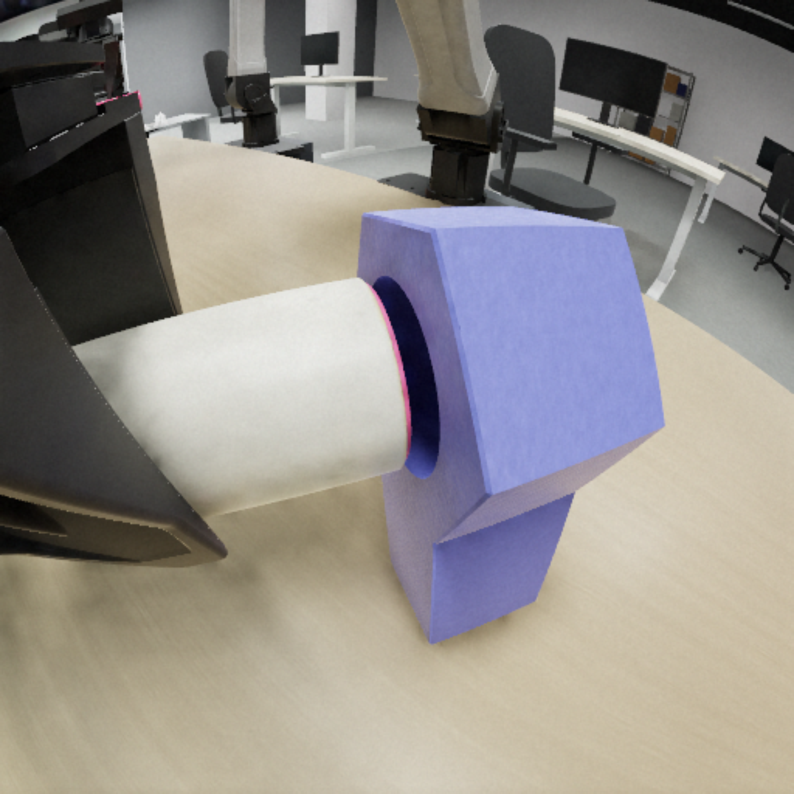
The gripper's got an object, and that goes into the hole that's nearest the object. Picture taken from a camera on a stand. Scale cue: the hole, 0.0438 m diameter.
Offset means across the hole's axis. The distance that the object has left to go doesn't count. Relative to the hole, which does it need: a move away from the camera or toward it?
toward

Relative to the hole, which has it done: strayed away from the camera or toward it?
away

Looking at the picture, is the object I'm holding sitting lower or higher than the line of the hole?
higher

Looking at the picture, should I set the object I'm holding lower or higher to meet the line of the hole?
lower

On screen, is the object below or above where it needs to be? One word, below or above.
above
